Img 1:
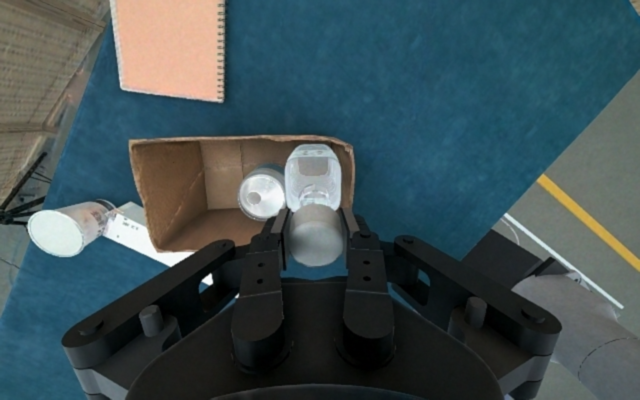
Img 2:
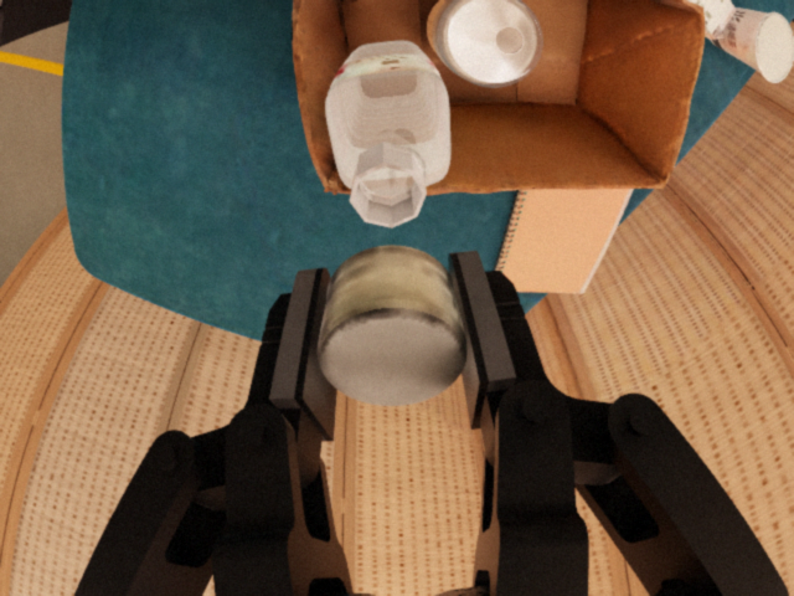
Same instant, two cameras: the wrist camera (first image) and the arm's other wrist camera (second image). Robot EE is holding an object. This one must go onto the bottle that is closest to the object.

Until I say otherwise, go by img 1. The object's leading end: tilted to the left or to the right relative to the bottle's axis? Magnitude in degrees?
right, 1°
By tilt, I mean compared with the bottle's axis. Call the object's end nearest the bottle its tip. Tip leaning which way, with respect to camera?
Toward the camera.
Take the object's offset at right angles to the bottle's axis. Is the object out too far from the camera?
No
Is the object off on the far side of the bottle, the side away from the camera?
No
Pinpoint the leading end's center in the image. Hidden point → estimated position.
[315, 226]
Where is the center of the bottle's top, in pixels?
[315, 205]
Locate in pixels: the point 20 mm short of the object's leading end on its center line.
[315, 246]
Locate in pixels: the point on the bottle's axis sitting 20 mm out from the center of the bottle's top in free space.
[315, 214]
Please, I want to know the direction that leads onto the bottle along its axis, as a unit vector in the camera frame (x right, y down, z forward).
[-0.02, -0.31, 0.95]
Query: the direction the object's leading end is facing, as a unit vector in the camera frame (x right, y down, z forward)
[-0.01, -0.46, 0.89]
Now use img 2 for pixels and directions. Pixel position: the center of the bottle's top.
[387, 196]
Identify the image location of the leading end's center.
[391, 301]
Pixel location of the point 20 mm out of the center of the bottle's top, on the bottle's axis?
[388, 231]
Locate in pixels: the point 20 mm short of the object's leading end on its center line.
[392, 361]
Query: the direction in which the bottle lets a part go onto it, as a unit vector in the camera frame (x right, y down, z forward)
[-0.03, -0.74, 0.68]
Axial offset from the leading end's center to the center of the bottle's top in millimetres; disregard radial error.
45.5 mm
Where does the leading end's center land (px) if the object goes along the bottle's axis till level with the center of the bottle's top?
[388, 202]
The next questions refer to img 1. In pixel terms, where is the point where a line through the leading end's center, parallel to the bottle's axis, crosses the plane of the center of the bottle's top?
[315, 202]
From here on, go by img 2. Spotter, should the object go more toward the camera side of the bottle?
Yes
